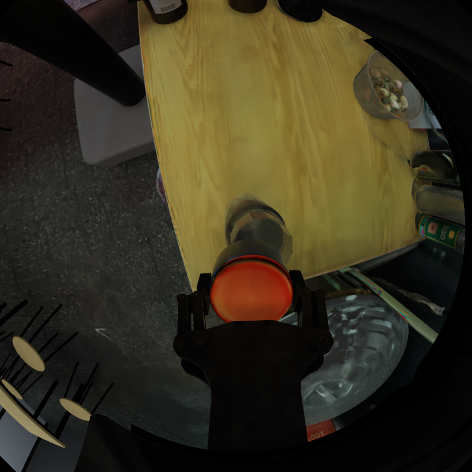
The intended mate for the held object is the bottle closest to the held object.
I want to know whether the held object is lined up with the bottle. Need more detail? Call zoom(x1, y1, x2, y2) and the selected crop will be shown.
zoom(150, 200, 310, 360)
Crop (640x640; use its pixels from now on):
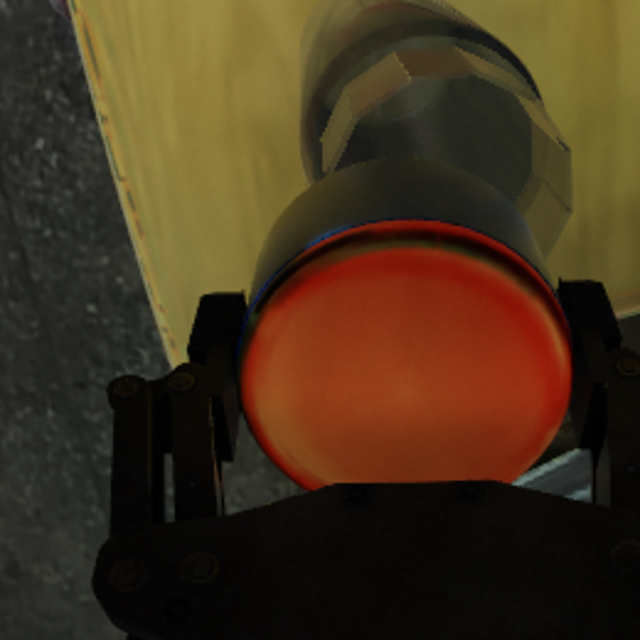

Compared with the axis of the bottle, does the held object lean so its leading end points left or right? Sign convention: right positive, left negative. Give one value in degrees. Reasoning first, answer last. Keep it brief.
Leading end at (399, 295)
30 mm back along its center line: (404, 361)
If it were straight, that would be at (416, 363)
The difference has a component of 10.2 px left
At about 5.38 px/mm, that's 10.2 / 5.38 = 1.9 mm
Its rear end leans asin(1.9 / 30) = 4° that way, so its leading end points right
So: 4

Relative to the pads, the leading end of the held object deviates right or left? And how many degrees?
0°

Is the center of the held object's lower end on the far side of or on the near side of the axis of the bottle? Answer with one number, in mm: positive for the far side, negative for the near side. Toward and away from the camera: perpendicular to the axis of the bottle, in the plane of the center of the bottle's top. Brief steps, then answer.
Leading end at (399, 295), bottle at (451, 194)
Gap along the axis ≈ 9.1 mm
Pushed straight on, it lands at (395, 277)
Its miss has a component of 59.3 px to the far side
Scale that way ≈ 4.11 px/mm
Offset = 59.3 / 4.11 = 14.4 mm
So: 14.4
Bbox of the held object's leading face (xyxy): [255, 155, 543, 416]
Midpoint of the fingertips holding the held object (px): (401, 312)
